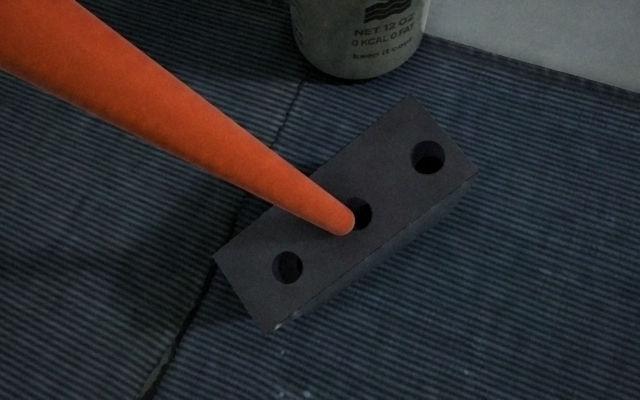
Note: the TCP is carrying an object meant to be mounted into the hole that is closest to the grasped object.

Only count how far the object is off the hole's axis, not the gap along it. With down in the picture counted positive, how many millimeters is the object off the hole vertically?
2.2 mm

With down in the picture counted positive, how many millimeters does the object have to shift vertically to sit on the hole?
-2.2 mm

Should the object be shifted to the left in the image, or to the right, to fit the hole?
It should be shifted to the right.

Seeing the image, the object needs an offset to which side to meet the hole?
The right

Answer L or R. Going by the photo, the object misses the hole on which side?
L

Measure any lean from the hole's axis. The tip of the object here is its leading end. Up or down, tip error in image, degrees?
Down 7°

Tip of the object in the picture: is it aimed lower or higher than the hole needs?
lower

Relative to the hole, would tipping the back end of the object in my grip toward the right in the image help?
Yes

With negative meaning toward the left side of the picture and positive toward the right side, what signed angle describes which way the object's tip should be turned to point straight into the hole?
-3°
